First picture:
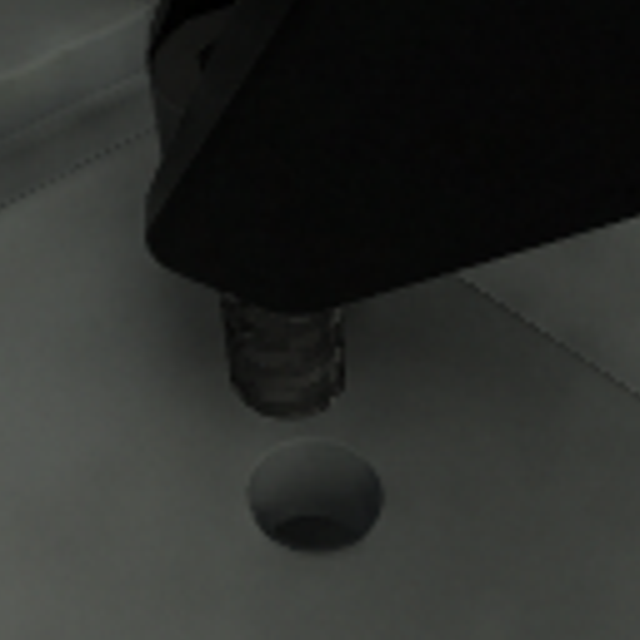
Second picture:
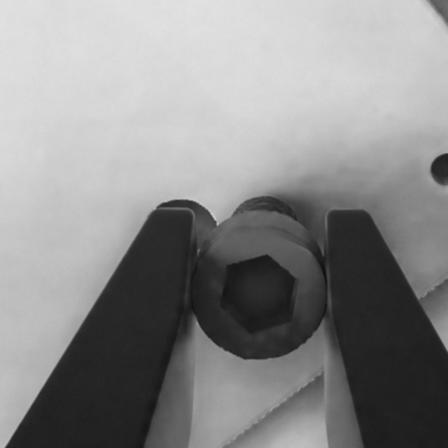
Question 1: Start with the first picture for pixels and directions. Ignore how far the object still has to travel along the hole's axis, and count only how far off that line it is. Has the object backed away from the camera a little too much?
Yes

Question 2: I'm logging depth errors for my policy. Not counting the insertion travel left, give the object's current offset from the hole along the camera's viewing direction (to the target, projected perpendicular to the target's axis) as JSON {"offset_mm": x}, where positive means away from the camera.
{"offset_mm": 9.5}

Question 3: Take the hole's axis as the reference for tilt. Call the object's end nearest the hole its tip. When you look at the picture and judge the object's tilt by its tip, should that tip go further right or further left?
The tip should go further left.

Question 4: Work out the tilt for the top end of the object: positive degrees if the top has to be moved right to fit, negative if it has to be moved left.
+4°

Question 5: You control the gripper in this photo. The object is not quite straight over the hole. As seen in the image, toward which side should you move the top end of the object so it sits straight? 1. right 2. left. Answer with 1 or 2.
1

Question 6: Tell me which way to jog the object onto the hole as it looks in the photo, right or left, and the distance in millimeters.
Right, 2.1 millimeters
